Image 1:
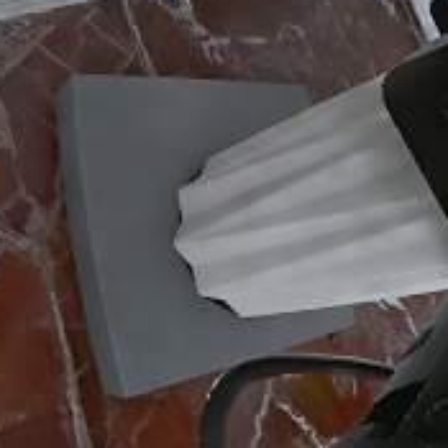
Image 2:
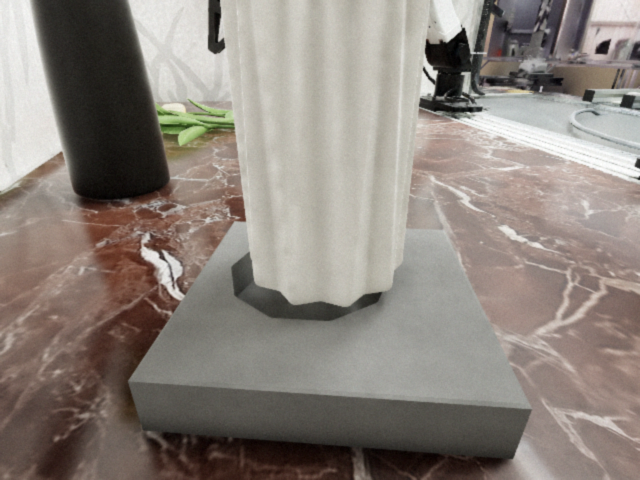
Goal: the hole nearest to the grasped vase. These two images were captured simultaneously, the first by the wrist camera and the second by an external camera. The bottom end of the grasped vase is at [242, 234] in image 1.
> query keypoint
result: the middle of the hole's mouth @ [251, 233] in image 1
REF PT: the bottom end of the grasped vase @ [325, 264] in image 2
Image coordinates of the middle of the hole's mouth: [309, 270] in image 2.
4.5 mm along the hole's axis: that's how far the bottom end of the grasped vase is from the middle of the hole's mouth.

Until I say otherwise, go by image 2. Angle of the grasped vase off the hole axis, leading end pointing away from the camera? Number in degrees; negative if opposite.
0.9

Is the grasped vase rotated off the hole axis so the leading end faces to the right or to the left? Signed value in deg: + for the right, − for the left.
1.0

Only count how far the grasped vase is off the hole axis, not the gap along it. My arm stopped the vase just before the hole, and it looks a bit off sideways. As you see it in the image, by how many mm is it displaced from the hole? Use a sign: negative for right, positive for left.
-8.6 mm

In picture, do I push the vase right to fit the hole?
No
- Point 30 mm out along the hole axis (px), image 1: [286, 223]
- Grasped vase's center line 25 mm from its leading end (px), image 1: [271, 225]
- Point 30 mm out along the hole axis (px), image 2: [309, 221]
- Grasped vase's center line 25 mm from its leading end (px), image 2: [325, 223]
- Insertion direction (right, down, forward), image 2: [-0.01, 0.89, 0.46]
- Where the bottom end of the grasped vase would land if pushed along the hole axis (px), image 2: [325, 271]
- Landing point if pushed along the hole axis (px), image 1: [237, 236]

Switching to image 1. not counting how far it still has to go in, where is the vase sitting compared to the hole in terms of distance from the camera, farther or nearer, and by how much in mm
nearer, 8.6 mm

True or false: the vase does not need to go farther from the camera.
False
